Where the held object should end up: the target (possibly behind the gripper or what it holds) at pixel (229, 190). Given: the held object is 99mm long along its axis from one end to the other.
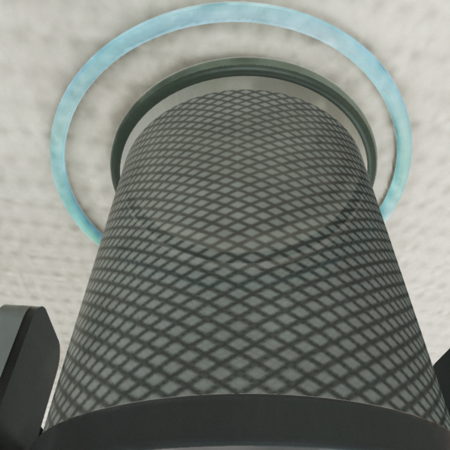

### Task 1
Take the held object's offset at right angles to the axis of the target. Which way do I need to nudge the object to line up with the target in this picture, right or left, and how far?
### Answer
Left, 5 mm

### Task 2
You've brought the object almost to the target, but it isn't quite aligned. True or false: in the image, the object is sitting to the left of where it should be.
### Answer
False

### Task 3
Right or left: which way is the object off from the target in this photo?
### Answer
It's off to the right.

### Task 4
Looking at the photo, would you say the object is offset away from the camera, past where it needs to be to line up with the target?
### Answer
No

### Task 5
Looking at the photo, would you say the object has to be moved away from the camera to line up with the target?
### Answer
Yes

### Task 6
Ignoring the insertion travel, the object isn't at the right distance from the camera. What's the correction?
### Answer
Move it farther from the camera.
